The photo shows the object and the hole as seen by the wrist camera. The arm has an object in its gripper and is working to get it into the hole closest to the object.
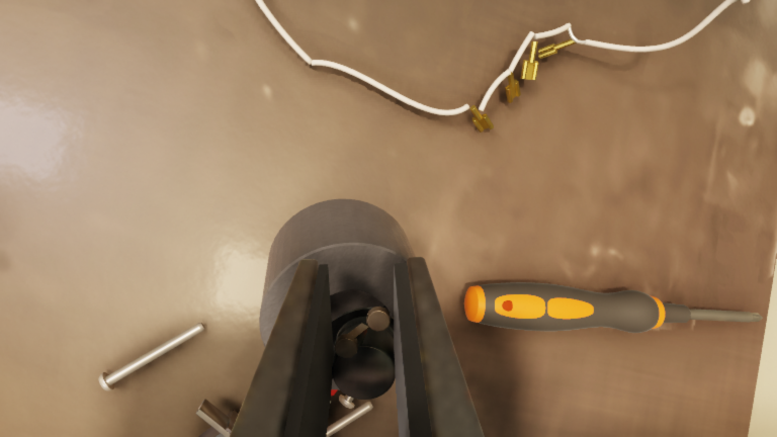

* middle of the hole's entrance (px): (349, 322)
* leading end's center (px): (366, 342)
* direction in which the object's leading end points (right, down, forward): [0.00, -0.29, 0.96]
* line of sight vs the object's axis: 31°

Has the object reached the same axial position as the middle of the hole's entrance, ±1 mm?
no
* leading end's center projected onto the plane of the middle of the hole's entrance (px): (361, 315)
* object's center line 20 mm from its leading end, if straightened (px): (376, 396)

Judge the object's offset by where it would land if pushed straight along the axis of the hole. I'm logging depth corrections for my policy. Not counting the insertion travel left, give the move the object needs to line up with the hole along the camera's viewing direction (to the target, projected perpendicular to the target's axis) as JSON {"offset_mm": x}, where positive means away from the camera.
{"offset_mm": 1.7}

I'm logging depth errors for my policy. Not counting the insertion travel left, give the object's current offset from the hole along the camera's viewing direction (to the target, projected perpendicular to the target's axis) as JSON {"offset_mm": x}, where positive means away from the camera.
{"offset_mm": -1.7}

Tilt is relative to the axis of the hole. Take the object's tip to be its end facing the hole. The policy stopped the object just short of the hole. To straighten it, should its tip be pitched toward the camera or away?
Its tip should be pitched toward the camera.

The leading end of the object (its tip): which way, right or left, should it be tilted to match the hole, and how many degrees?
Left, 8°

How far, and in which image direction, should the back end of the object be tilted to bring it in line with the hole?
8° to the right
